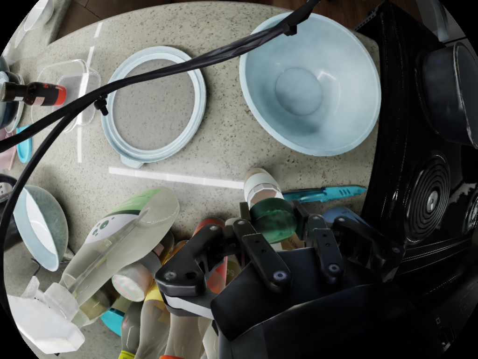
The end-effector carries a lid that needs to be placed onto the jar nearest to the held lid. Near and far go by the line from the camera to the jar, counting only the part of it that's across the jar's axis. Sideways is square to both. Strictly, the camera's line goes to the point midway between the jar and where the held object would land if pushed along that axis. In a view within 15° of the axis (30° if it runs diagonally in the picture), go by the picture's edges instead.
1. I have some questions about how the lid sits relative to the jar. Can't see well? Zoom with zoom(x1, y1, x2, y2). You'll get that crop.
zoom(220, 170, 320, 270)
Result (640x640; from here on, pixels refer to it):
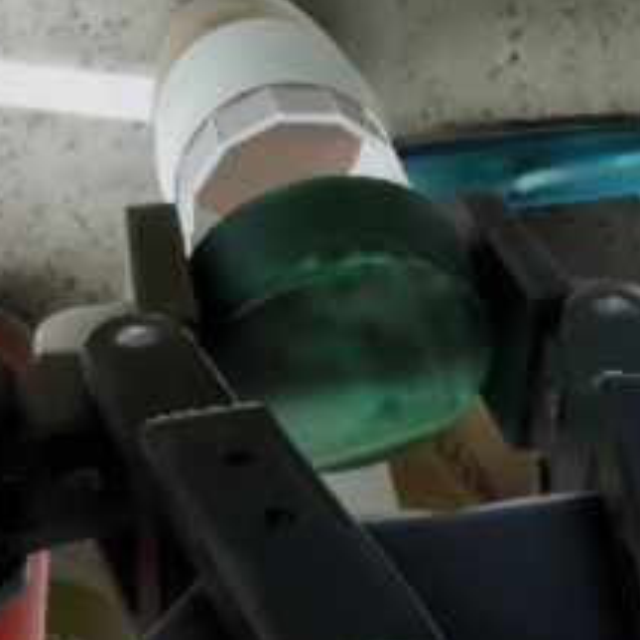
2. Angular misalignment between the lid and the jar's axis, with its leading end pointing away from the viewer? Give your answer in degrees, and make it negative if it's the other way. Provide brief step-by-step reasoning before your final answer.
Leading end at [322, 290]
10 mm back along its center line: [334, 342]
If it were straight, that would be at [334, 321]
The difference has a component of 20.8 px away from the viewer
At about 6.56 px/mm, that's 20.8 / 6.56 = 3.2 mm
Its rear end leans asin(3.2 / 10) = 19° that way, so its leading end points toward the viewer
Answer: -19
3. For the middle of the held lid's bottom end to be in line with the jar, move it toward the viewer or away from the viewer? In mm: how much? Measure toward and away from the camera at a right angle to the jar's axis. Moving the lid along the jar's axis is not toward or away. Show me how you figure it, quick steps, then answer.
Leading end at [322, 290], jar at [299, 226]
Gap along the axis ≈ 15.2 mm
Pushed straight on, it lands at [306, 248]
Its miss has a component of 22.7 px away from the viewer
Scale that way ≈ 6.05 px/mm
Offset = 22.7 / 6.05 = 3.8 mm
Answer: toward, 3.8 mm
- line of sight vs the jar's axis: 23°
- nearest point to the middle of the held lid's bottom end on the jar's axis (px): [315, 267]
